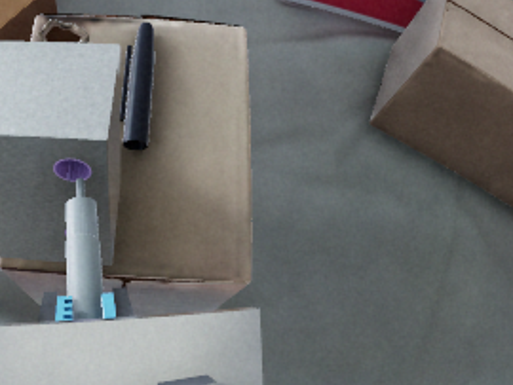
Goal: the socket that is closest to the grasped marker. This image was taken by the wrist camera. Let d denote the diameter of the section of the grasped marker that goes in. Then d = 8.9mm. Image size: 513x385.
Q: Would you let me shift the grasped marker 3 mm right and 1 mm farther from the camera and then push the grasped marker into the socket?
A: No. That move goes the wrong way. Tilt the grasped marker's rear end 9° left, pivoting on its leading end. Move the grasped marker 3 mm left and 1 mm farther from the camera. Then guide it straight in.
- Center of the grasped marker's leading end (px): (80, 178)
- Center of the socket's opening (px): (72, 170)
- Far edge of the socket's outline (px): (70, 180)
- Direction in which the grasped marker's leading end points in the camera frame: [-0.09, -0.88, 0.47]
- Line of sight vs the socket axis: 55°
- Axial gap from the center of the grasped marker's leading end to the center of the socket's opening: 3 mm
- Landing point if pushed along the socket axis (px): (81, 169)
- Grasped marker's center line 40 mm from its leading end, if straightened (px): (61, 301)
